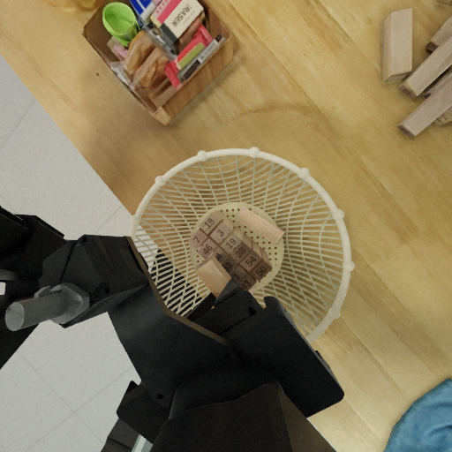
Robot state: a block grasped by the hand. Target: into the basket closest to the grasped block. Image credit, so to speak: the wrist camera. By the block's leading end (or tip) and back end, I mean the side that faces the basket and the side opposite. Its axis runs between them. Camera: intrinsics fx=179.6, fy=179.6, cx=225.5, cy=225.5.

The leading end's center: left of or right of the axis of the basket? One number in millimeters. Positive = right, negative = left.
-2.0
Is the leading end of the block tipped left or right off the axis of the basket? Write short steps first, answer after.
Leading end at [223, 283]
10 mm back along its center line: [223, 288]
If it were straight, that would be at [222, 287]
The difference has a component of 1.2 px right
At about 0.99 px/mm, that's 1.2 / 0.99 = 1.2 mm
Its back end leans asin(1.2 / 10) = 7° that way, so its leading end points left
Answer: left
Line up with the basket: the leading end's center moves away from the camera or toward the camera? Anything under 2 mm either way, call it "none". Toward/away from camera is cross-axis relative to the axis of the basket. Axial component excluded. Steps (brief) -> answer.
Leading end at [223, 283], basket at [230, 265]
Gap along the axis ≈ 7.6 mm
Pushed straight in, it lands at [224, 280]
Its miss has a component of 16.2 px away from the camera
Scale that way ≈ 0.87 px/mm
Offset = 16.2 / 0.87 = 18.6 mm
Answer: toward
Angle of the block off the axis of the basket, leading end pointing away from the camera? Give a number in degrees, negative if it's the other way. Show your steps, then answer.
Leading end at [223, 283]
10 mm back along its center line: [223, 288]
If it were straight, that would be at [222, 287]
The difference has a component of 0.6 px away from the camera
At about 0.93 px/mm, that's 0.6 / 0.93 = 0.6 mm
Its back end leans asin(0.6 / 10) = 3° that way, so its leading end points toward the camera
Answer: -3
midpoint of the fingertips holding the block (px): [226, 288]
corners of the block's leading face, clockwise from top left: [196, 265], [212, 254], [249, 300], [233, 310]
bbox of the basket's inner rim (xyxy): [130, 153, 347, 363]
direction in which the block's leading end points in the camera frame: [0.02, -0.21, 0.98]
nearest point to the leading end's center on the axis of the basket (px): [230, 267]
